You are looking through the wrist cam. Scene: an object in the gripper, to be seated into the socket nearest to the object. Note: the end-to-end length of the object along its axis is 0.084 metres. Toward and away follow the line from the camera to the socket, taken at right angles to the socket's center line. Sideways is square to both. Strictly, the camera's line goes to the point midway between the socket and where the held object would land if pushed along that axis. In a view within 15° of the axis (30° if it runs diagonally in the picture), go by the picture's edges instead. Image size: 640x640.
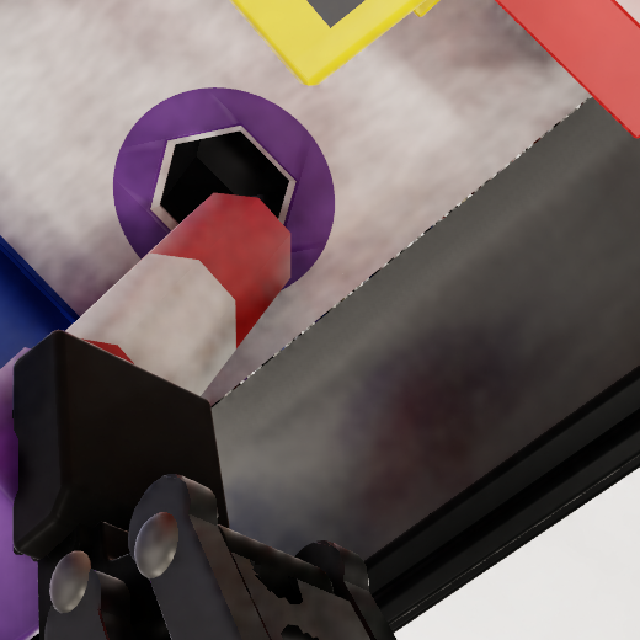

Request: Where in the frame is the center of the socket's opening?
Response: [221, 197]
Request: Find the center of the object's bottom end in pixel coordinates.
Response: [256, 225]
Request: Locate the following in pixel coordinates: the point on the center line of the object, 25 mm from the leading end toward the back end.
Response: [195, 293]
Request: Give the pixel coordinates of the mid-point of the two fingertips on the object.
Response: [40, 454]
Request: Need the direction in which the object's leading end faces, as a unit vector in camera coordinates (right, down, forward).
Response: [0.43, -0.24, 0.87]
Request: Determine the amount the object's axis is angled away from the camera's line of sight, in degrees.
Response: 28°
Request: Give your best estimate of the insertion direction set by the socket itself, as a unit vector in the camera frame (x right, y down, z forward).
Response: [0.30, -0.24, 0.93]
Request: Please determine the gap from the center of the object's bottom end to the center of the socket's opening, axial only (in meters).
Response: 0.0012 m
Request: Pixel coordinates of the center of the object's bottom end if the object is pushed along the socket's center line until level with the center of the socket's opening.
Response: [258, 222]
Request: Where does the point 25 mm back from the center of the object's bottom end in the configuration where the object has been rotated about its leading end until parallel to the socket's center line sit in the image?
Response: [222, 293]
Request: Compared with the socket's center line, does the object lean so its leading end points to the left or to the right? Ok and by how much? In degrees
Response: right, 7°
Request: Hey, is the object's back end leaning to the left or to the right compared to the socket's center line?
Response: left
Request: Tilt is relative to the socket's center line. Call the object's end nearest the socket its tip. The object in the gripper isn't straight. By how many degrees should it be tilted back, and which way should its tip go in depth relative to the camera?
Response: 4°, tip away from the camera
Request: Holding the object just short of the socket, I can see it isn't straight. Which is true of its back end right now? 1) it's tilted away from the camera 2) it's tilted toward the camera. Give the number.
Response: 1
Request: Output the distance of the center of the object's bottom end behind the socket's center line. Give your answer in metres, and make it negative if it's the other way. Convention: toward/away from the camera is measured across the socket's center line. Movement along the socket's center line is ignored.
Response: 0.0007
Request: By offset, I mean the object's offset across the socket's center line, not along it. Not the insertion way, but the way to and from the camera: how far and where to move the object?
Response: 0.7 mm closer to the camera
